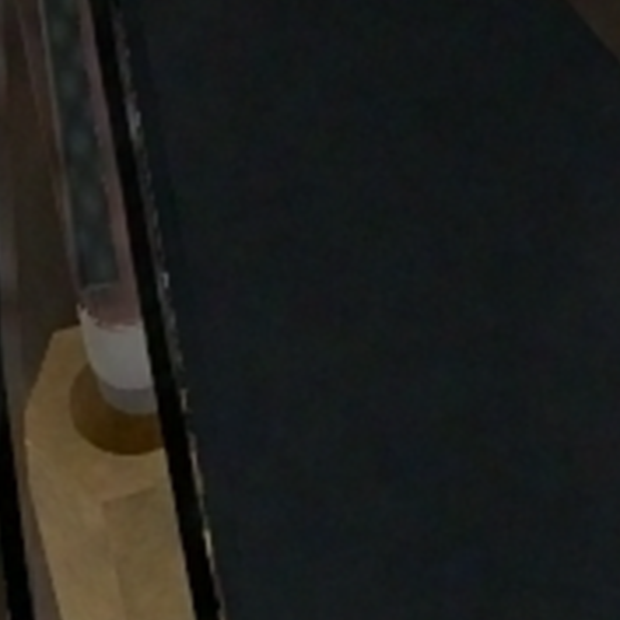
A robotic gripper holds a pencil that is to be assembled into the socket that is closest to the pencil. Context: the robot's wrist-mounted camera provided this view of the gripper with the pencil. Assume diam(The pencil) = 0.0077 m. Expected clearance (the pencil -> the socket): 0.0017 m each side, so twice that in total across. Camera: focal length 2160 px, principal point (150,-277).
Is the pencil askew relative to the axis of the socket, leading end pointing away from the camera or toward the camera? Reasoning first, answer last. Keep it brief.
If it were straight, the pencil would be seen about 36° from end-on
It's seen about 28° from end-on
Its tail end leans 36 - 28 = 8° toward the camera, so its leading end points away from the camera
Answer: Away

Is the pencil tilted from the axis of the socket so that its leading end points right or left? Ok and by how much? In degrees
0 degrees

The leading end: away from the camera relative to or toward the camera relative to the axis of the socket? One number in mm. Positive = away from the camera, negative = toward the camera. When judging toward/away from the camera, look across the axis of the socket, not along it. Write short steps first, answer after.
Leading end at (140,380), socket at (134,397)
Gap along the axis ≈ 2.5 mm
Pushed straight in, it lands at (143,398)
Its miss has a component of 3.0 px toward the camera
Scale that way ≈ 10.21 px/mm
Offset = 3.0 / 10.21 = 0.3 mm
Answer: -0.3

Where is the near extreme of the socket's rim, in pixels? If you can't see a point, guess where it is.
(145,454)

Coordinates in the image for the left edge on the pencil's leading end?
(98,388)

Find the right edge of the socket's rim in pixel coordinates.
(200,383)

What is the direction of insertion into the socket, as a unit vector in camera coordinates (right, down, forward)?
[0.11, 0.79, 0.60]

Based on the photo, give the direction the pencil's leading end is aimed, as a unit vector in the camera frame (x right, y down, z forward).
[0.08, 0.69, 0.72]

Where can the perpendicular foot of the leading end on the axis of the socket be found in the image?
(131,379)

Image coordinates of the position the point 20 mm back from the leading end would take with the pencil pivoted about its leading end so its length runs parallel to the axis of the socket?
(111,221)

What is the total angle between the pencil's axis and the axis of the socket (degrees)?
9
